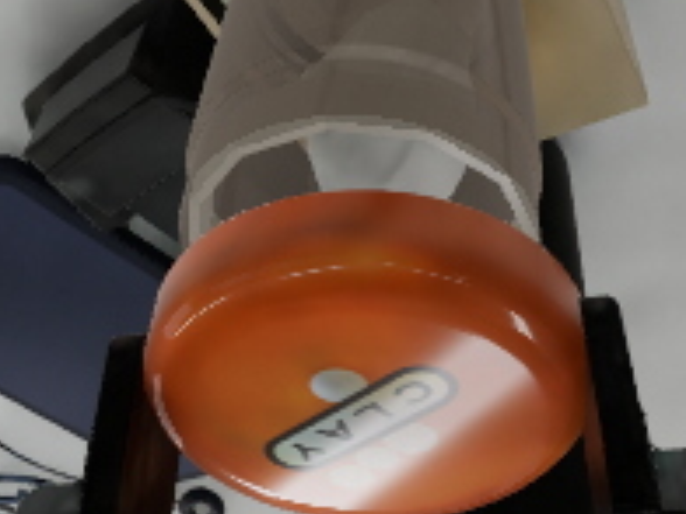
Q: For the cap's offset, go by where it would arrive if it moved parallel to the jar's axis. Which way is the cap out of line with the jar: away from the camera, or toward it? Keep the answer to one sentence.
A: It is out of line toward the camera.
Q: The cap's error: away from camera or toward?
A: Toward the camera.
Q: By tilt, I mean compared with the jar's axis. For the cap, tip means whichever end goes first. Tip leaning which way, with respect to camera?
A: Away from the camera.
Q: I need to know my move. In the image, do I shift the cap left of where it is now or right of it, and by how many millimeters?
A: Left of it, 2.9 mm
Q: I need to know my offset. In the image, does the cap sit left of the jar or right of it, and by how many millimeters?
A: Right of it, 2.9 mm
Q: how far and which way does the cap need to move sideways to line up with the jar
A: 2.9 mm left
